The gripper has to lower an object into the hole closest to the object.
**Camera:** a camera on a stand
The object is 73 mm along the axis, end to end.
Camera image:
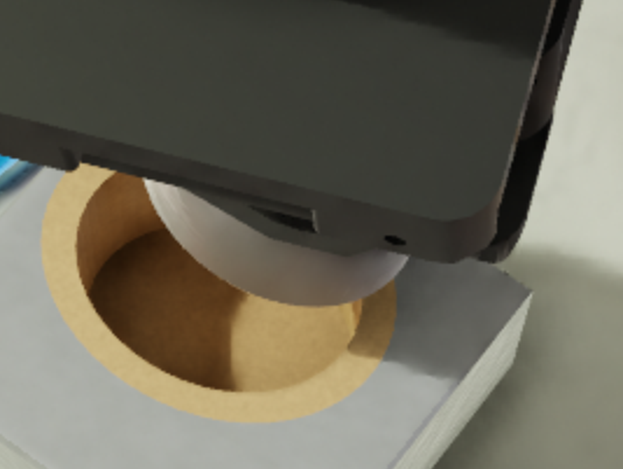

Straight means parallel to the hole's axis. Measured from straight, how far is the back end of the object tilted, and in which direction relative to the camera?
9°, toward the camera
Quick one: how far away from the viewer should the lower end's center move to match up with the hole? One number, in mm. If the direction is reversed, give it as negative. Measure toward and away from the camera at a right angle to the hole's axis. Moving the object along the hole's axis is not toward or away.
-9.4
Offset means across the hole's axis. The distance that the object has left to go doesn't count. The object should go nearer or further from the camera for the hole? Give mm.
Nearer, 9.4 mm.
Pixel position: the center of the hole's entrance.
(219, 269)
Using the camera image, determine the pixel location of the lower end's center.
(280, 180)
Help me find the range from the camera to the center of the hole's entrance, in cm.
40.7 cm
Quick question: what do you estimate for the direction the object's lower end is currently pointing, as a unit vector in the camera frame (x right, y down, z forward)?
[-0.26, 0.27, 0.93]
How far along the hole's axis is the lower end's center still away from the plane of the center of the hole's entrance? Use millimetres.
15.4 mm
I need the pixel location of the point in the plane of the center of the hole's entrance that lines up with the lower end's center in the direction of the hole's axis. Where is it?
(278, 220)
